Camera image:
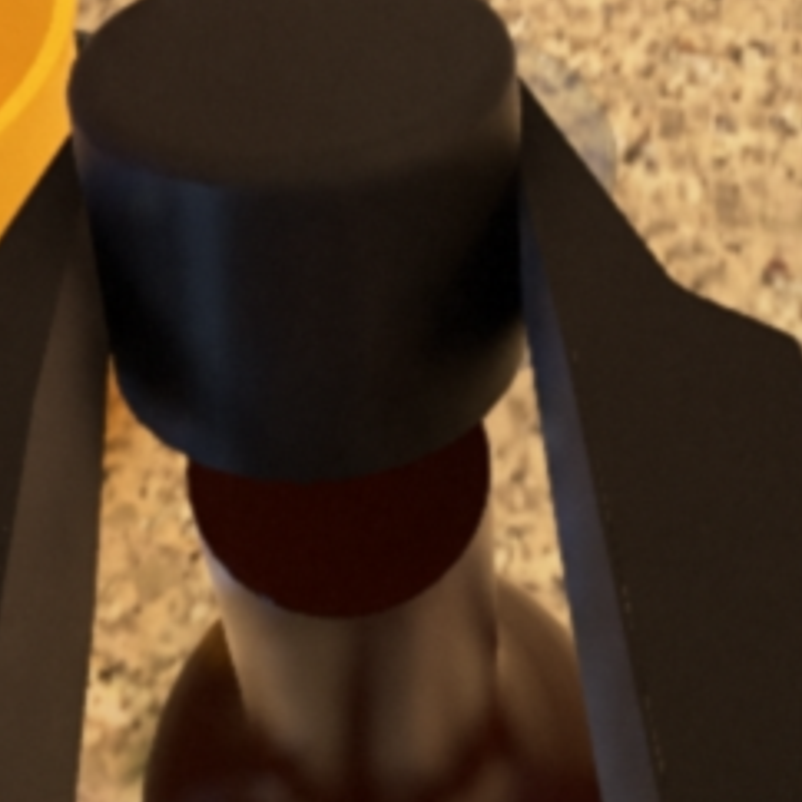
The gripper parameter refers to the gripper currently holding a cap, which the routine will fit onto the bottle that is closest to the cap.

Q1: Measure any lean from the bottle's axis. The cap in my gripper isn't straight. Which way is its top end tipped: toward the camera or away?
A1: Away from the camera.
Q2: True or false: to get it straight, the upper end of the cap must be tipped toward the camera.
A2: True
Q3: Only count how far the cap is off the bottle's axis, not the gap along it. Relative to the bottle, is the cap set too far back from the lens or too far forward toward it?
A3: Too far forward toward the lens, 4.1 mm.
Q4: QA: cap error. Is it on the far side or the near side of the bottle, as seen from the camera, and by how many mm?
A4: Near side, 4.1 mm
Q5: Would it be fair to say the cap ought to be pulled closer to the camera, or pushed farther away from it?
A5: pushed
